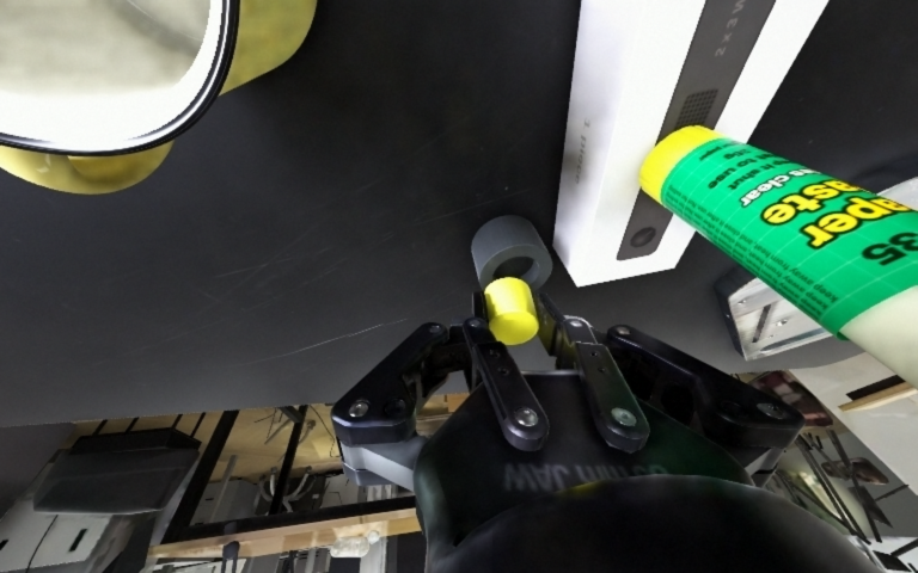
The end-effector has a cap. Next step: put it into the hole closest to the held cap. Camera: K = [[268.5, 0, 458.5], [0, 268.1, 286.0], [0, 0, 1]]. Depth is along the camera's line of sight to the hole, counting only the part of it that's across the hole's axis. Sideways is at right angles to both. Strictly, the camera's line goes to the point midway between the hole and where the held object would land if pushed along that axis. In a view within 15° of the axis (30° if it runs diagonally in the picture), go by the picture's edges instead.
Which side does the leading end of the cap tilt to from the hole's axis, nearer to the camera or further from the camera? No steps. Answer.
further
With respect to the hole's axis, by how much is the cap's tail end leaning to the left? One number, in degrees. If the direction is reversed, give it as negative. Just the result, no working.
5
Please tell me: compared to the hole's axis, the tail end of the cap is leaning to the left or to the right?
left
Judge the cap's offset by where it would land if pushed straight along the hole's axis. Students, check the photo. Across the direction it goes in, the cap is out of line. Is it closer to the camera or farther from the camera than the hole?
Farther
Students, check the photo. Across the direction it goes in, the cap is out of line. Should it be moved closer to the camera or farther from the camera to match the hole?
Closer
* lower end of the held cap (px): (506, 295)
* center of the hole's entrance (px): (516, 274)
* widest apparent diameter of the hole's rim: 49 px
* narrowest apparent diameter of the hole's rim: 33 px
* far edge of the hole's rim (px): (520, 289)
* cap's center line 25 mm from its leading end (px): (511, 324)
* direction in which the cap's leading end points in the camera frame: [0.02, -0.64, 0.77]
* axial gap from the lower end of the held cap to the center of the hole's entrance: 11 mm
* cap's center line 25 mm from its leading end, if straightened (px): (517, 326)
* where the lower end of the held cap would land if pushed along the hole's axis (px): (503, 284)
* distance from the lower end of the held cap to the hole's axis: 11 mm
